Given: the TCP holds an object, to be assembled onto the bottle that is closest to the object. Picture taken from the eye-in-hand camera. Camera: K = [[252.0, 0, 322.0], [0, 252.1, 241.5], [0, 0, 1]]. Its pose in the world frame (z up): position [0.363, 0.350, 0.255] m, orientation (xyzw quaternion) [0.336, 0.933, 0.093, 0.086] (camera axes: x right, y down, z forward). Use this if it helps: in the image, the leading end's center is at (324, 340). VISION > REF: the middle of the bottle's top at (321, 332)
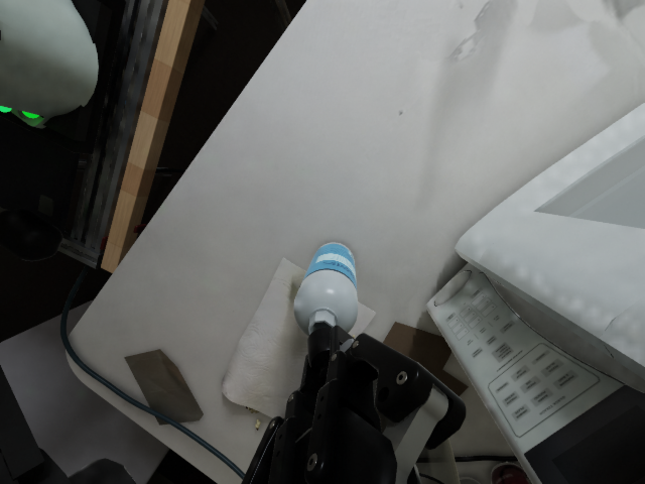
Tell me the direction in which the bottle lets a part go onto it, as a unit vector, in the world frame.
[0.00, 0.00, -1.00]
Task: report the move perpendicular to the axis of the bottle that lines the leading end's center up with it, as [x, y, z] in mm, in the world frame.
[1.2, -3.2, 0.0]
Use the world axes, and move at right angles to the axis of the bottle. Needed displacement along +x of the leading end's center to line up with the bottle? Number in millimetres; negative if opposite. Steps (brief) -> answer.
Move right ≈ -3.2 mm, along [-0.66, 0.75, 0.00]
Move farther from the camera ≈ -1.3 mm, along [0.75, 0.66, 0.00]
x: -3.2 × -0.66 + -1.3 × 0.75 = 1.1 mm
Final answer: +1.1
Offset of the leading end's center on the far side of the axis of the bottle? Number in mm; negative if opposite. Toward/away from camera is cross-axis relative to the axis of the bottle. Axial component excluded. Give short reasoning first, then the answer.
Leading end at (324, 340), bottle at (321, 332)
Gap along the axis ≈ 8.7 mm
Pushed straight on, it lands at (325, 334)
Its miss has a component of 1.3 px farther from the camera
Scale that way ≈ 1.06 px/mm
Offset = 1.3 / 1.06 = 1.2 mm
Final answer: +1.2
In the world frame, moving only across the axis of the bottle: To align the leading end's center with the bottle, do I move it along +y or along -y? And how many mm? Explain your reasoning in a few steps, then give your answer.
Move right ≈ -3.2 mm, along [-0.66, 0.75, 0.00]
Move farther from the camera ≈ -1.3 mm, along [0.75, 0.66, 0.00]
y: -3.2 × 0.75 + -1.3 × 0.66 = -3.3 mm
Final answer: 3.3 mm -y
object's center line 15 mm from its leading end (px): (326, 355)
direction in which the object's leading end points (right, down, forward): [-0.13, -0.36, 0.92]
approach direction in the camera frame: [0.10, -0.23, 0.97]
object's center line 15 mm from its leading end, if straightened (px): (322, 352)
